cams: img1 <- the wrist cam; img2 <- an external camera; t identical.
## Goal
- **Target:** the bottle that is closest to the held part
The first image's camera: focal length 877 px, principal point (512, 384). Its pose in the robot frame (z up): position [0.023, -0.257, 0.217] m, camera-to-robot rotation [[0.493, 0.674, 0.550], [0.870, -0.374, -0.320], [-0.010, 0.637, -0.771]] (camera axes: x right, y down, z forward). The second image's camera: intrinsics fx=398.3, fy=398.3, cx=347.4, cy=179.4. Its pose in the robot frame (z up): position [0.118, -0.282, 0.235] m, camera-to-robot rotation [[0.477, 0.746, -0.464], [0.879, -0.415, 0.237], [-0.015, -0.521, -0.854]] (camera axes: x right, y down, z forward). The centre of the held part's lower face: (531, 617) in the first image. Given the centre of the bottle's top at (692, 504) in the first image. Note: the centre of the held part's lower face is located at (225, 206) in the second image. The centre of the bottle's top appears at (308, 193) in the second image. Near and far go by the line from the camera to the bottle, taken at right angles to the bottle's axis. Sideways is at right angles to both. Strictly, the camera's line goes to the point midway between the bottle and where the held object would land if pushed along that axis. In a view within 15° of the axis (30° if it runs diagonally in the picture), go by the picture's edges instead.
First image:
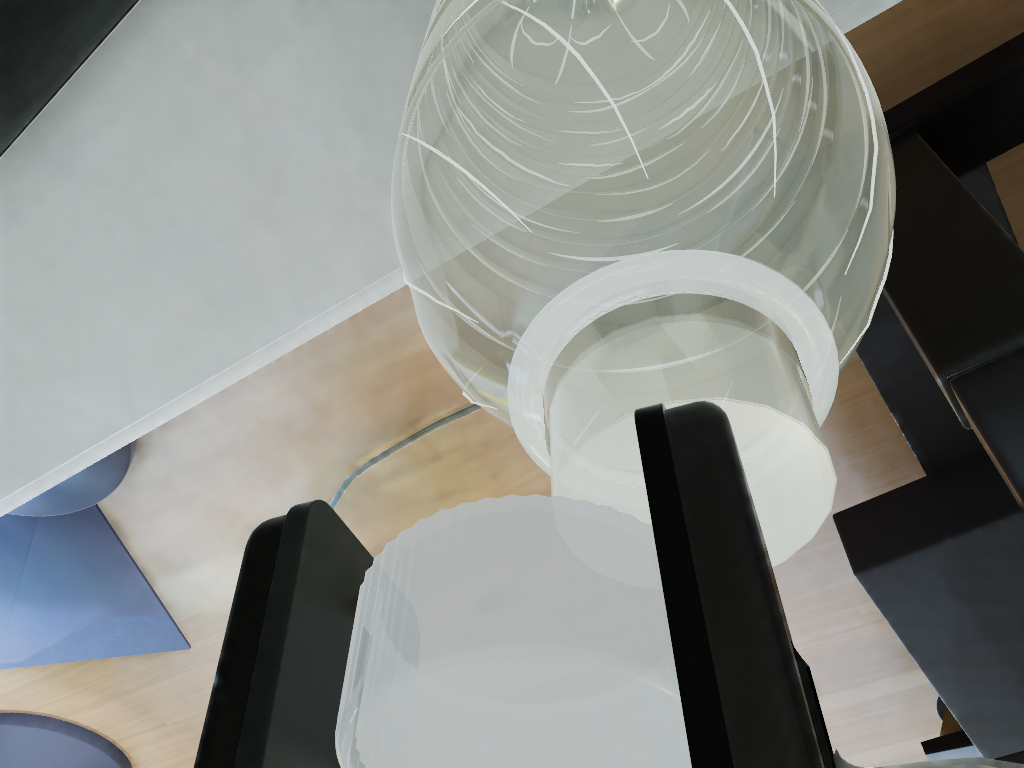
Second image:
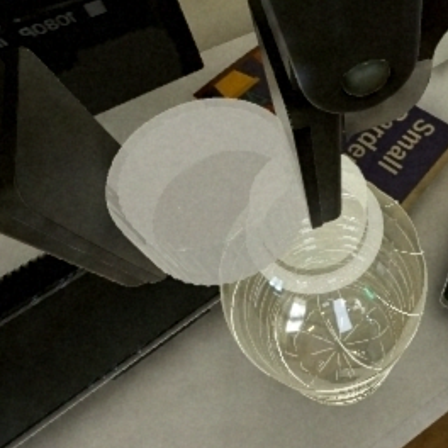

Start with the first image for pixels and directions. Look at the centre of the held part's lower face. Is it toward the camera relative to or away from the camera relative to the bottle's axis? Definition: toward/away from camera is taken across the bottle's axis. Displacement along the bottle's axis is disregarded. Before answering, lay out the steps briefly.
The first image: leading end at (531, 617), bottle at (692, 504)
The second image: leading end at (225, 206), bottle at (308, 193)
Let g be the gap along the axis, d the offset away from the first image's camera, and s the offset to the right in the first image
s ≈ -14.4 mm
In the first image it looks 7.0 mm out along the axis: 0.75 g + 0.66 d + 0.08 s = 7.0
In the second image it looks 0.7 mm out along the axis: 0.5 g - 0.86 d - 0.09 s = 0.7
Solving: g = 6.8 mm, d = 4.6 mm
So: away

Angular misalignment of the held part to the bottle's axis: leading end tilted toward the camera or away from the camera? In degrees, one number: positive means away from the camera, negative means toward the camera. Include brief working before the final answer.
If it were straight, the held part would be seen about 54° from end-on
It's seen about 52° from end-on
Its tail end leans 54 - 52 = 2° toward the camera, so its leading end points away from the camera
So: 2

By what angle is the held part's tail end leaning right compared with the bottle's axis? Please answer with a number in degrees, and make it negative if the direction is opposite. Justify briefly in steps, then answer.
Leading end at (531, 617)
10 mm back along its center line: (531, 725)
If it were straight, that would be at (532, 728)
The difference has a component of 0.7 px left
At about 13.21 px/mm, that's 0.7 / 13.21 = 0.1 mm
Its tail end leans asin(0.1 / 10) = 1° that way, so its leading end points right
So: -1
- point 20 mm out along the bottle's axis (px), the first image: (736, 724)
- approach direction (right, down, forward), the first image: [0.01, -0.64, 0.77]
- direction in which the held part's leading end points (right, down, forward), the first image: [0.02, -0.61, 0.80]
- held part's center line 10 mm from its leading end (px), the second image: (208, 175)
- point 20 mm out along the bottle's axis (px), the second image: (295, 132)
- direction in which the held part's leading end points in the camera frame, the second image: [0.03, 0.55, 0.83]
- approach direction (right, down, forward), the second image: [0.02, 0.52, 0.85]
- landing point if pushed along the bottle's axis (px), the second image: (235, 222)
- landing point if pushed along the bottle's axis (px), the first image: (531, 553)

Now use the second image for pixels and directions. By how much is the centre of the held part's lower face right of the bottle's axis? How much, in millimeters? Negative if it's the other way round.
-15.1
